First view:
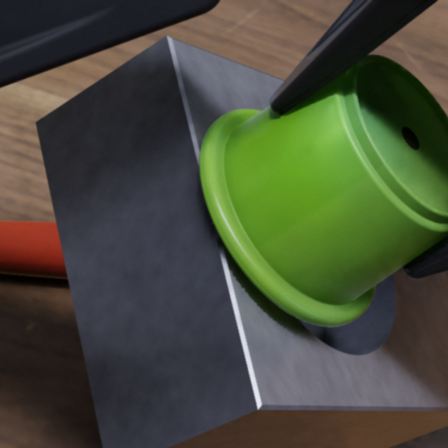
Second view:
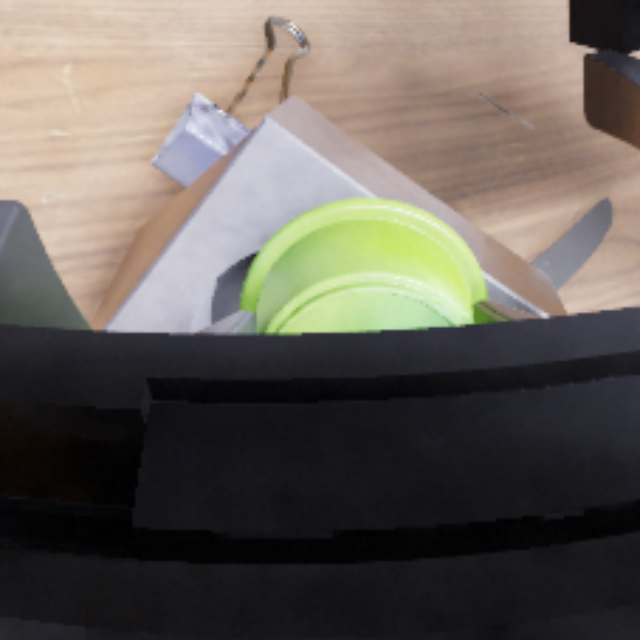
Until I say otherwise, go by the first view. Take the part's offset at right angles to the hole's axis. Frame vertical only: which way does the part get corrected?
Toward the bottom
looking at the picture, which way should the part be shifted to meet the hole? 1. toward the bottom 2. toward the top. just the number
1
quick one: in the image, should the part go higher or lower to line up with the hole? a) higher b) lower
b
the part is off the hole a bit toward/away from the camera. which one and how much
toward, 14.2 mm
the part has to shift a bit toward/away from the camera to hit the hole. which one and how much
away, 14.2 mm
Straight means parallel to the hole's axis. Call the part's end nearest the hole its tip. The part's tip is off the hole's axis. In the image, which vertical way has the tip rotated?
Down
